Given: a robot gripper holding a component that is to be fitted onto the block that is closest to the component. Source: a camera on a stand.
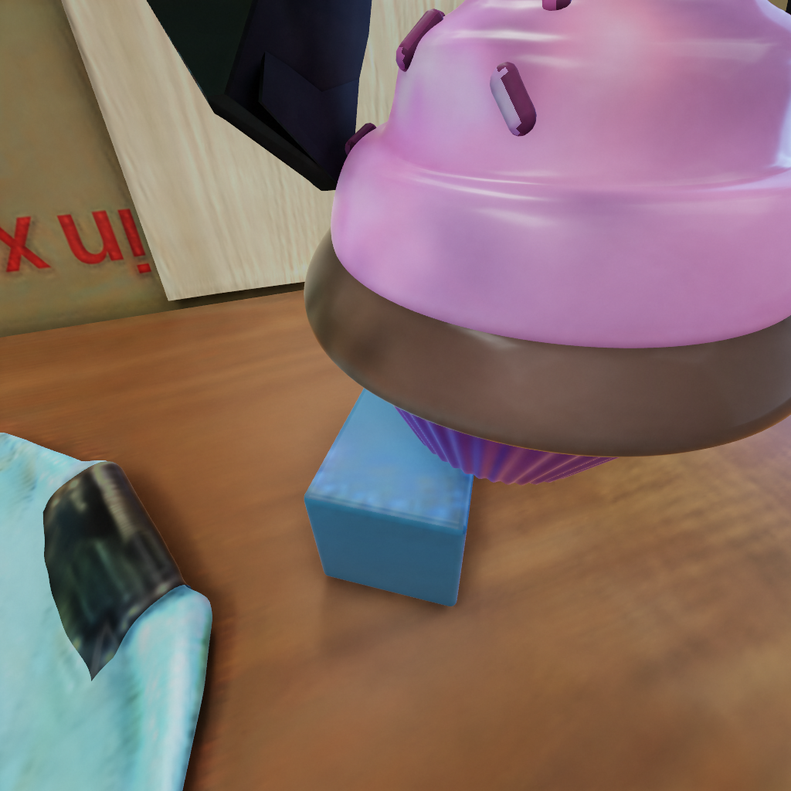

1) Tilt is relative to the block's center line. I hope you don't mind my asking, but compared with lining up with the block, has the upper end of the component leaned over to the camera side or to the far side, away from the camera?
Camera side
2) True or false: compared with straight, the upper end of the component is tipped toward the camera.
True
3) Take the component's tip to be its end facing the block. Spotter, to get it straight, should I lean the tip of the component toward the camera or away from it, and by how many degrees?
Toward the camera, 7°
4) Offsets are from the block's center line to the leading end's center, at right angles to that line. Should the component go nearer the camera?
No
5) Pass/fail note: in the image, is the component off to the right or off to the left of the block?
Off to the right
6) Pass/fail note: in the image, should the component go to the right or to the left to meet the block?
To the left
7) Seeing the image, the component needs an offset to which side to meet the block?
The left
